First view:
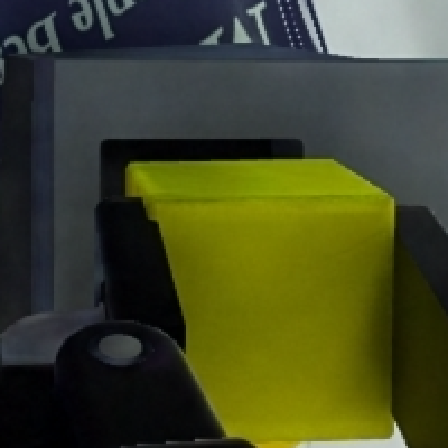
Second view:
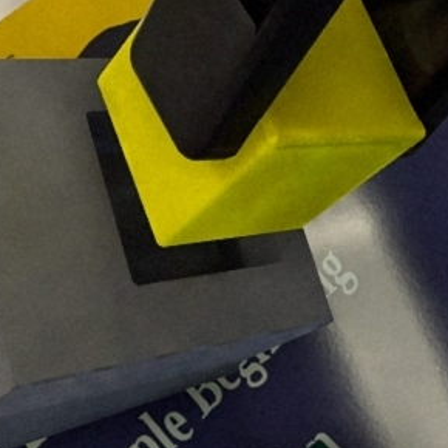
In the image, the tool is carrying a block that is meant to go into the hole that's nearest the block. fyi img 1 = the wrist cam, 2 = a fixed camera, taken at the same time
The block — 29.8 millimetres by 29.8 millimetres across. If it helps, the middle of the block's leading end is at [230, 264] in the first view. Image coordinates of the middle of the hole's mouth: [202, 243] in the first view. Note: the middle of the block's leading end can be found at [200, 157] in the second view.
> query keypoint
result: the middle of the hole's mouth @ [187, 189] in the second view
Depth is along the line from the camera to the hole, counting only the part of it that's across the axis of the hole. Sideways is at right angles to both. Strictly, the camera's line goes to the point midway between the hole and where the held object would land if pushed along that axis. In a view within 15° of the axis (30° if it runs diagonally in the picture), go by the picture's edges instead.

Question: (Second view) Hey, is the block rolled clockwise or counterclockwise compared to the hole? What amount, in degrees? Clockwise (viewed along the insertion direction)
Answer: counterclockwise, 1°
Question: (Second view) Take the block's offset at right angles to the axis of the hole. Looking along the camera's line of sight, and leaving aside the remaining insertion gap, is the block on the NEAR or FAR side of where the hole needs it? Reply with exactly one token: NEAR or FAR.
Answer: NEAR
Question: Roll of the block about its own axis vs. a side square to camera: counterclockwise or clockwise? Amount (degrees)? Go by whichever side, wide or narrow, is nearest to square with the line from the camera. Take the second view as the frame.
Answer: clockwise, 31°
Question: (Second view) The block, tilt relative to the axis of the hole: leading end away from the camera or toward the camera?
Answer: toward
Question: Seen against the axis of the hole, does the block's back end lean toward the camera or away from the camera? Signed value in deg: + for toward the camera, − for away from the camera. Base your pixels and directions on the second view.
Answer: -6
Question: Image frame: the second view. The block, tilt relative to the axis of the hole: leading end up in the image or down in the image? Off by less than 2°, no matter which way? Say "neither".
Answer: down
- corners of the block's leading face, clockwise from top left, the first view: [125, 161], [334, 157], [335, 365], [126, 370]
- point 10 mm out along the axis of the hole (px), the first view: [218, 251]
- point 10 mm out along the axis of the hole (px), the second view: [217, 164]
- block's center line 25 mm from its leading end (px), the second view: [293, 65]
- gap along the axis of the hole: 9.0 mm
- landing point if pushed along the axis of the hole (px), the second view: [174, 180]
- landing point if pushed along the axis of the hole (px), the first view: [216, 255]
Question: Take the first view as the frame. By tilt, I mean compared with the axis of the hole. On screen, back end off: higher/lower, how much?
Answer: Lower, 5°
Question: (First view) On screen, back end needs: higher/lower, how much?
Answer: Higher, 5°
